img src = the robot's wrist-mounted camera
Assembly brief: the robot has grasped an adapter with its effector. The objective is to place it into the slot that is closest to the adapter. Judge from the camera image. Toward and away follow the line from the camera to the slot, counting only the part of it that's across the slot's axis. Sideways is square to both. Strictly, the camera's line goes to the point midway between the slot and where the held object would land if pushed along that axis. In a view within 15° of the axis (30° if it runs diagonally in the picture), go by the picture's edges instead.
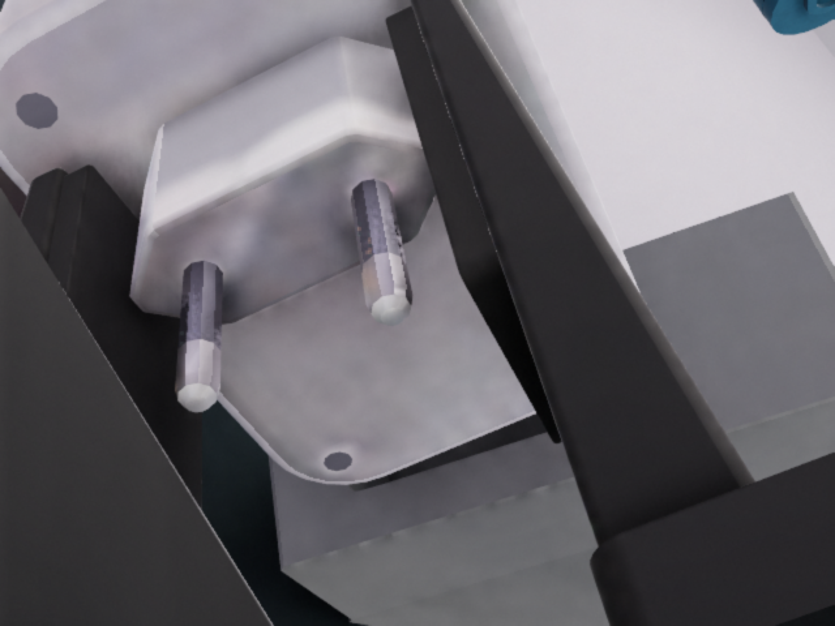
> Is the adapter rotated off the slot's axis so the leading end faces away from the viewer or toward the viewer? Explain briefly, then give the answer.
If it were straight, the adapter would be seen about 30° from end-on
It's seen about 45° from end-on
Its back end leans 45 - 30 = 15° away from the viewer, so its leading end points toward the viewer
=> Toward

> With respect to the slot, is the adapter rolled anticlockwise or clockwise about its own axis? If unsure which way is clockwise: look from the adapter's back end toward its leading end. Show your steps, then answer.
Across its leading end, its midline runs from (348,444) to (606,335)
Matched to the slot, that would run from (348,440) to (607,339)
So it's rolled about 2° anticlockwise
=> Anticlockwise

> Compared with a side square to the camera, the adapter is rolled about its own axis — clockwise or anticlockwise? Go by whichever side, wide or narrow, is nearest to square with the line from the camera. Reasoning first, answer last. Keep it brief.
Across its leading end, its midline runs from (348,444) to (606,335)
Square to the camera, that would run from (355,468) to (593,314)
So it's rolled about 14° clockwise
=> Clockwise

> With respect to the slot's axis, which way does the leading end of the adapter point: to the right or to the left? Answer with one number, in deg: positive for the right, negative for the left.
2

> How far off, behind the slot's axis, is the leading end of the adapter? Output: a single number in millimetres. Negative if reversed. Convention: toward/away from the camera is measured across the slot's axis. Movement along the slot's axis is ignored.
-15.7
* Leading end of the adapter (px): (473,391)
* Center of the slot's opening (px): (484,397)
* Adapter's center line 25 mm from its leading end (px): (407,288)
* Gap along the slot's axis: 30.5 mm
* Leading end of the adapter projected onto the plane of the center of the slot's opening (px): (516,463)
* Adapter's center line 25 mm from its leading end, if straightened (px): (427,313)
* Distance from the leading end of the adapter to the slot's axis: 15.7 mm
